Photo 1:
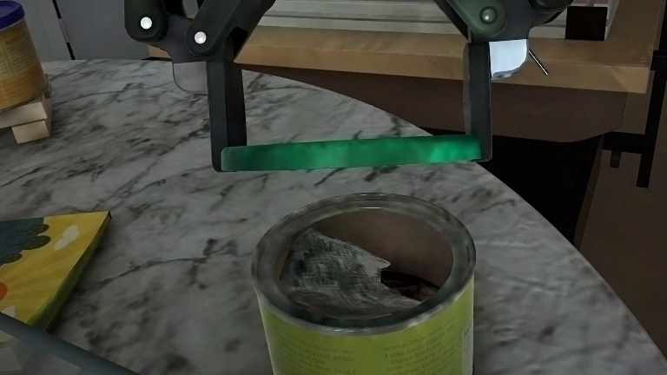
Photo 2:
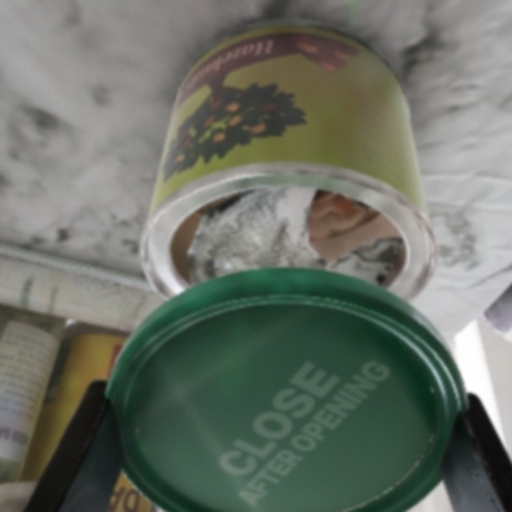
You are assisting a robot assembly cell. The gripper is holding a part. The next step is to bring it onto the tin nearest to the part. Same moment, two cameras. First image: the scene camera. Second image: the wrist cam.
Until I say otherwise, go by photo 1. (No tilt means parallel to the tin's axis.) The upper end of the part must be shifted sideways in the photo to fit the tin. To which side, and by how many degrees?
Left, 3°

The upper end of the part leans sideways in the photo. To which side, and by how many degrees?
Right, 3°

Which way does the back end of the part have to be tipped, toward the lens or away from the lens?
Toward the lens

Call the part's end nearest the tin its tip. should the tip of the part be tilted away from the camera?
yes

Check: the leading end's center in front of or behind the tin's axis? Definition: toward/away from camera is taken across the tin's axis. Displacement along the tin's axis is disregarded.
In front

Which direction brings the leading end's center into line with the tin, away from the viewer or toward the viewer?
Away

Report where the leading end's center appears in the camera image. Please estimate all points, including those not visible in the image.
[351, 163]

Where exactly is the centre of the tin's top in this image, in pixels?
[361, 250]

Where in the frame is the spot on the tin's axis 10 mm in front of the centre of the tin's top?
[359, 229]

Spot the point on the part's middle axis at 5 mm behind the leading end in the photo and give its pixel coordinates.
[350, 148]

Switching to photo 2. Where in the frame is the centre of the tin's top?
[287, 275]

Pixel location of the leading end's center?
[285, 418]

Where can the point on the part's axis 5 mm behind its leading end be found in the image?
[285, 434]

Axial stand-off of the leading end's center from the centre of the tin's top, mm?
40 mm

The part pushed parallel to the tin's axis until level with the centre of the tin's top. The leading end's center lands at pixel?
[287, 282]

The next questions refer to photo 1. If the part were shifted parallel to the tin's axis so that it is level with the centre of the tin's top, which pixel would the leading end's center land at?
[360, 257]
